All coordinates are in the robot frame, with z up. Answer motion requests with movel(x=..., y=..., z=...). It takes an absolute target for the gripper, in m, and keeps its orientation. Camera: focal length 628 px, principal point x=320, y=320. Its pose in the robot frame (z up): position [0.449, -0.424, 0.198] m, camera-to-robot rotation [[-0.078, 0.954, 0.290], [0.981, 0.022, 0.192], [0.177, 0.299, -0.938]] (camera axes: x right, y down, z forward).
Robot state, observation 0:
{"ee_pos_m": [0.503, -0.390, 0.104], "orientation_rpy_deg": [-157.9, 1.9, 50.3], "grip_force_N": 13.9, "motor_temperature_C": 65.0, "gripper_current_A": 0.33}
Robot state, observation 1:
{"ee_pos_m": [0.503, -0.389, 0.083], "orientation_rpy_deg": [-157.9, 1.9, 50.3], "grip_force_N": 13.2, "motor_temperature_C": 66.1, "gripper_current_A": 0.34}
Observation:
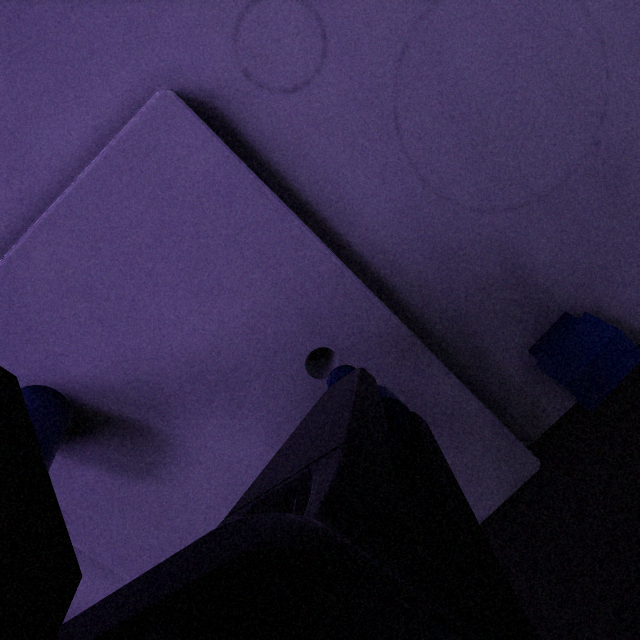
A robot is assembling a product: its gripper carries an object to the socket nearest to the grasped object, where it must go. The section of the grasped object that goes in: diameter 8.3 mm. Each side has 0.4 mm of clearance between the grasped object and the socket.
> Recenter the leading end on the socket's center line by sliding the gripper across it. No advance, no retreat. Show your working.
Now at [0.503, -0.389, 0.083]
Move by [0.003, -0.001, 0.000]
x: 0.503 + 0.003 = 0.506
y: -0.389 - 0.001 = -0.390
z: 0.083 + 0.000 = 0.083
=> movel(x=0.506, y=-0.390, z=0.083)

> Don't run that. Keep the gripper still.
movel(x=0.503, y=-0.389, z=0.083)
